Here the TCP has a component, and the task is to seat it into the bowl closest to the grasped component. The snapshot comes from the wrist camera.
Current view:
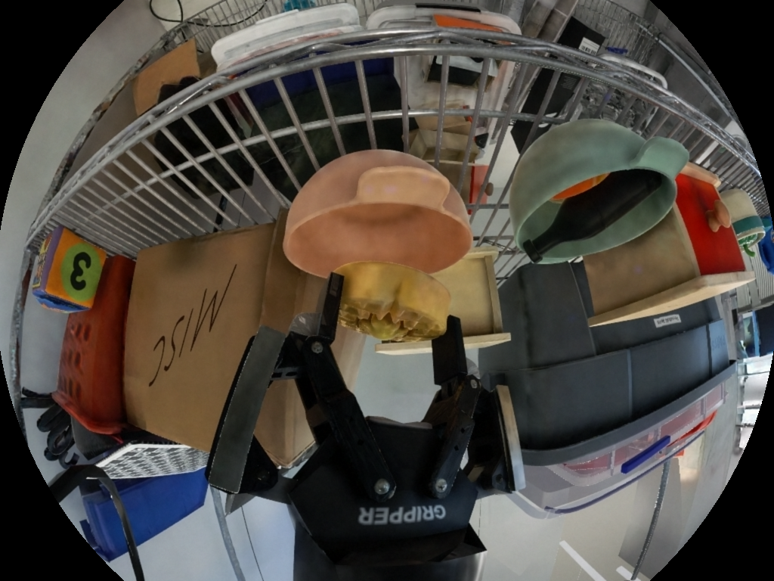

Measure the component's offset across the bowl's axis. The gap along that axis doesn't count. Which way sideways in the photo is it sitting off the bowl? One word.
right
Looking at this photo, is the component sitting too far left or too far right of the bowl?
It's sitting too far right.
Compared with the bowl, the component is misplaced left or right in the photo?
Right
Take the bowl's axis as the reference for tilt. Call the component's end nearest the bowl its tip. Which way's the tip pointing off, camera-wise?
Away from the camera.
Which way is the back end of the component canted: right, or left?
It's canted left.
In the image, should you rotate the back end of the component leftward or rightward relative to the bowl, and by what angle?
Rightward, 13°
